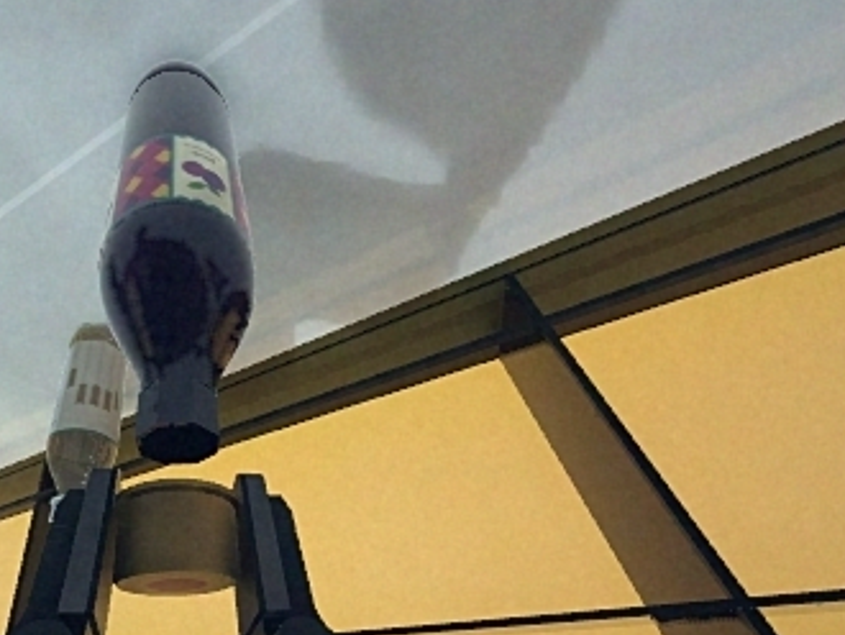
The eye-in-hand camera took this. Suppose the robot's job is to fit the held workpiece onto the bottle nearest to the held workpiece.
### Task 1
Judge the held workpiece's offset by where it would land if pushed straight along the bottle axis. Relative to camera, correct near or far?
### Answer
Far

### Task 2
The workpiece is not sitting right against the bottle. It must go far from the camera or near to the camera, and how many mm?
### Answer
Far from the camera, by 4 mm.

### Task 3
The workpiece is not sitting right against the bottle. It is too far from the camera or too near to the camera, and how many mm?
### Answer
Too near to the camera, by 4 mm.
